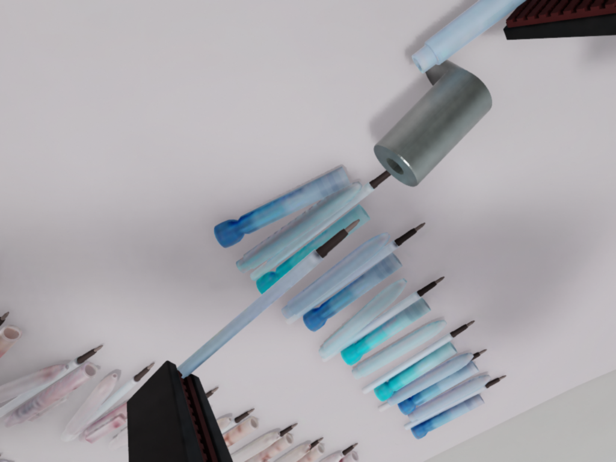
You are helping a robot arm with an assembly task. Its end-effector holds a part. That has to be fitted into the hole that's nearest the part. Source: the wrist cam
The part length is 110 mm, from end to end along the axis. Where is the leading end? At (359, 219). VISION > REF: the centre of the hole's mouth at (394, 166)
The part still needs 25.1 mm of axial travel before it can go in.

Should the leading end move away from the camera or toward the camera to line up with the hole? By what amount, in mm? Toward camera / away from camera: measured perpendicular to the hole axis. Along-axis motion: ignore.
Away, 0.3 mm
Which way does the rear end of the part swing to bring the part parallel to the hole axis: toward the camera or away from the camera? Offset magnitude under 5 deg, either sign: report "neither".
Toward
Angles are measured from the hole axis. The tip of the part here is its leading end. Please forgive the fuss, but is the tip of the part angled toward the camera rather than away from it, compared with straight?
Yes
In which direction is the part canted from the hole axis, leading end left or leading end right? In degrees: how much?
Right, 5 deg
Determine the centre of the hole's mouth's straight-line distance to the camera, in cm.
16.3 cm
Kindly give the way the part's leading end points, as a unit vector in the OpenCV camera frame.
[0.75, -0.65, -0.07]
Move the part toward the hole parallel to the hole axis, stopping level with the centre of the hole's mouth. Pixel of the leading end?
(403, 174)
